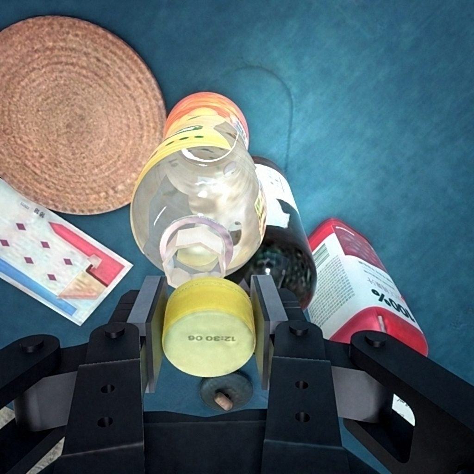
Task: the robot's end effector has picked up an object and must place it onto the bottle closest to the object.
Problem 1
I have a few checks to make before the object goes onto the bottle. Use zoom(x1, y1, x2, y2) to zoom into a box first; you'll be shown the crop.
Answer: zoom(120, 180, 310, 370)
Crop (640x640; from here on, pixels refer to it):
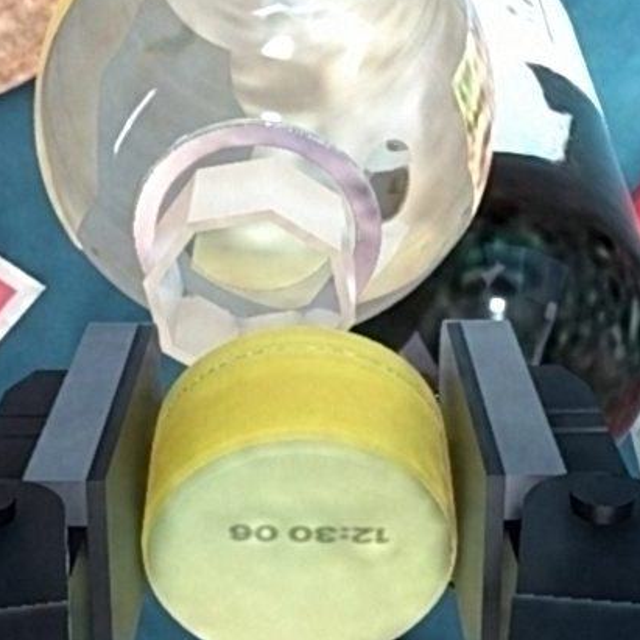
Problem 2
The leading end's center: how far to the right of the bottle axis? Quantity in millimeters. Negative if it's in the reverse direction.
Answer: 6.5
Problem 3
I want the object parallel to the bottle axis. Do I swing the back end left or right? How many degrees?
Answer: 1 degree left
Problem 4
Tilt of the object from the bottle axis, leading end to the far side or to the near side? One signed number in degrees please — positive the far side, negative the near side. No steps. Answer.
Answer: -2
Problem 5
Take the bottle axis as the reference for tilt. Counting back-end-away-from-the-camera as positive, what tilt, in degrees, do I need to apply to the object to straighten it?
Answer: -2 degrees
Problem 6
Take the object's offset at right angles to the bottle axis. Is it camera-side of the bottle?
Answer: No.
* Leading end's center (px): (300, 441)
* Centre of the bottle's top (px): (250, 302)
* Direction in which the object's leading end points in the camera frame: [-0.05, -0.51, 0.86]
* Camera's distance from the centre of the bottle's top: 17.5 cm
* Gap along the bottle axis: 22.5 mm
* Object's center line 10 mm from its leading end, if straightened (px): (298, 504)
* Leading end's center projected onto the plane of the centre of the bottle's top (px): (304, 322)
